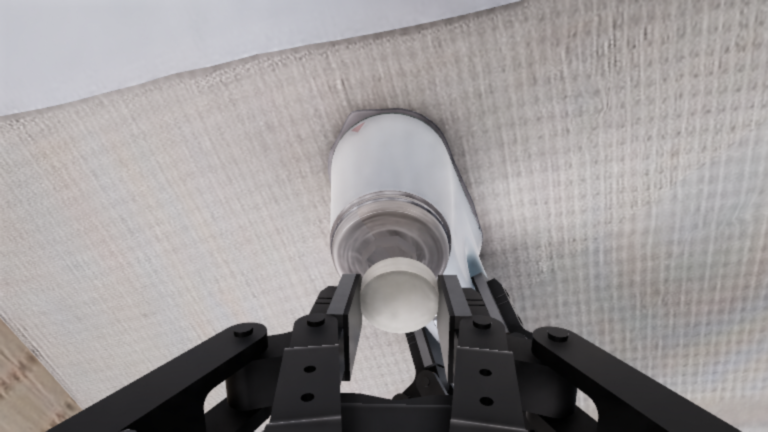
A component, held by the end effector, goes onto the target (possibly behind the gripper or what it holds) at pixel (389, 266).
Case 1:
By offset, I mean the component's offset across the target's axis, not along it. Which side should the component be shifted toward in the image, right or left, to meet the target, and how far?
Left, 4.0 mm

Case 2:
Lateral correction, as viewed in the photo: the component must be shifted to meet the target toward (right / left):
Left

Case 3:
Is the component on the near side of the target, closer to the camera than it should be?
Yes

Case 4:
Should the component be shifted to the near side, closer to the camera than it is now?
No

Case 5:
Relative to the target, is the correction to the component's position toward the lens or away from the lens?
Away from the lens
